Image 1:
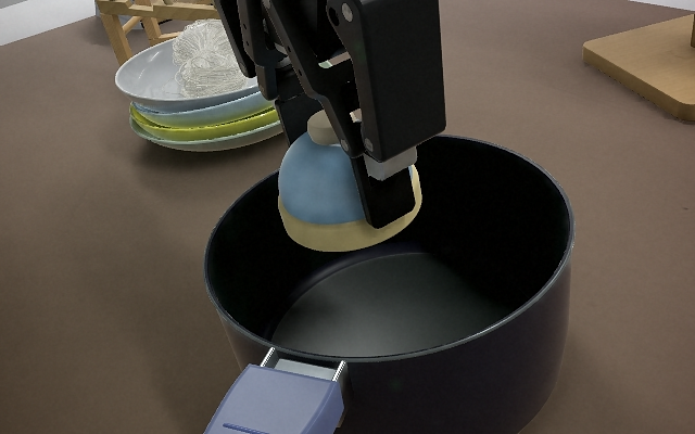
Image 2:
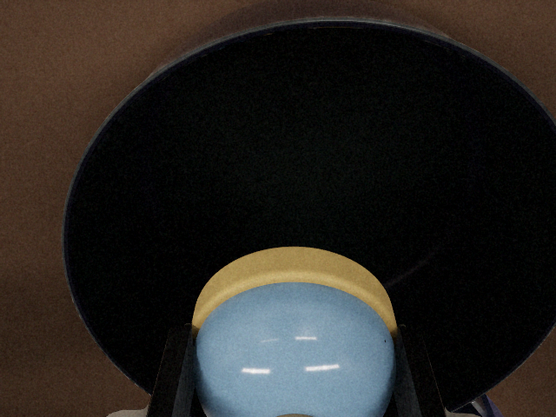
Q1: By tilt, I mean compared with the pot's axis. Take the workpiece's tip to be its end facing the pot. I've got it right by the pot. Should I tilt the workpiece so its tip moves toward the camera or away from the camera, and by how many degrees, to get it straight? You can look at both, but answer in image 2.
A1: Tip away from the camera, 2°
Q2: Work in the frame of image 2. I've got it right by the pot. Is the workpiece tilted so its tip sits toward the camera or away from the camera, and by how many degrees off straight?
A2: Tip toward the camera, 2°
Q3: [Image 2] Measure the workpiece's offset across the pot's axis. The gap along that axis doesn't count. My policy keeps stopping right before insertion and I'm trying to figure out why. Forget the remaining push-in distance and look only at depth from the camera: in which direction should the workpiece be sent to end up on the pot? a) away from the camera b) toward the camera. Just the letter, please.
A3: b
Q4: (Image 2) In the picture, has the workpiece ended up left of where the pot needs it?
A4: Yes
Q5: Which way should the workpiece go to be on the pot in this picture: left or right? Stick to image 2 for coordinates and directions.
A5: right
